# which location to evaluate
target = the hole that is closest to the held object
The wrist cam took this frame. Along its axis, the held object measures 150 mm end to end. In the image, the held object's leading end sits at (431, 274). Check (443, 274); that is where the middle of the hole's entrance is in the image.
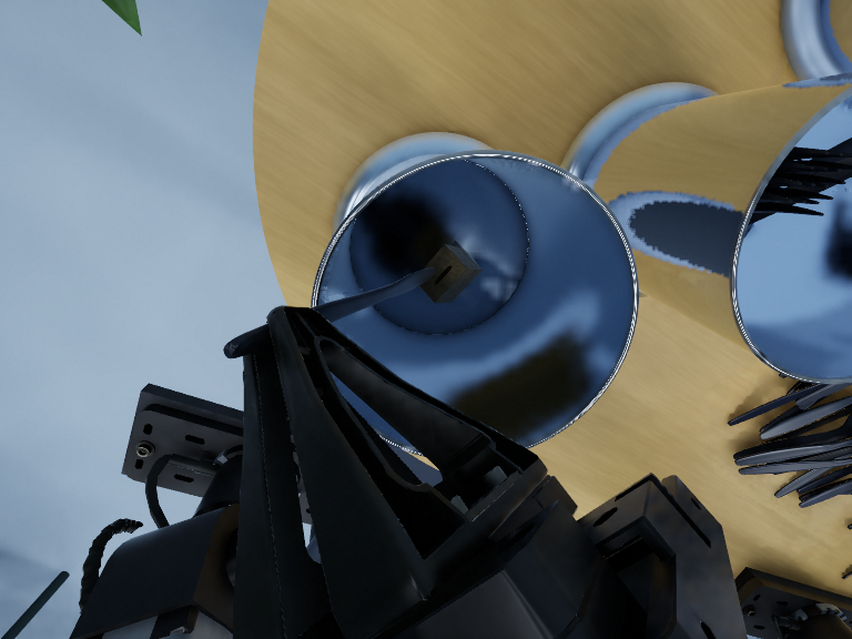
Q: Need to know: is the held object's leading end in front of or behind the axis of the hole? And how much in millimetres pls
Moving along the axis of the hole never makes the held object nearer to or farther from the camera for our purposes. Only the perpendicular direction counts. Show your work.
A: Leading end at (431, 274), hole at (443, 274)
Gap along the axis ≈ 11.6 mm
Pushed straight in, it lands at (440, 275)
Its miss has a component of 2.5 px away from the viewer
Scale that way ≈ 1.57 px/mm
Offset = 2.5 / 1.57 = 1.6 mm
So: Behind, 1.6 mm
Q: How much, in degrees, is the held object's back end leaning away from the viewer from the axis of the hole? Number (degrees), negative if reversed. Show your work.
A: Leading end at (431, 274)
50 mm back along its center line: (396, 287)
If it were straight, that would be at (383, 271)
The difference has a component of 13.3 px toward the viewer
At about 1.9 px/mm, that's 13.3 / 1.9 = 7.0 mm
Its back end leans asin(7.0 / 50) = 8° that way, so its leading end points away from the viewer
So: -8
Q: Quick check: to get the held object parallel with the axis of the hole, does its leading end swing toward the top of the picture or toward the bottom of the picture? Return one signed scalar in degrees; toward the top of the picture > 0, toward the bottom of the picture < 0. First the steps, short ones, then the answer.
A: Leading end at (431, 274)
50 mm back along its center line: (396, 287)
If it were straight, that would be at (383, 271)
The difference has a component of 14.9 px toward the bottom of the picture
At about 2.23 px/mm, that's 14.9 / 2.23 = 6.7 mm
Its back end leans asin(6.7 / 50) = 8° that way, so its leading end points toward the top of the picture
So: -8
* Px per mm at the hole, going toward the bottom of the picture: 1.7
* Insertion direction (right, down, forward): [0.45, -0.06, 0.89]
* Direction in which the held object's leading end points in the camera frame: [0.33, -0.21, 0.92]
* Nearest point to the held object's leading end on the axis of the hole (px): (434, 274)
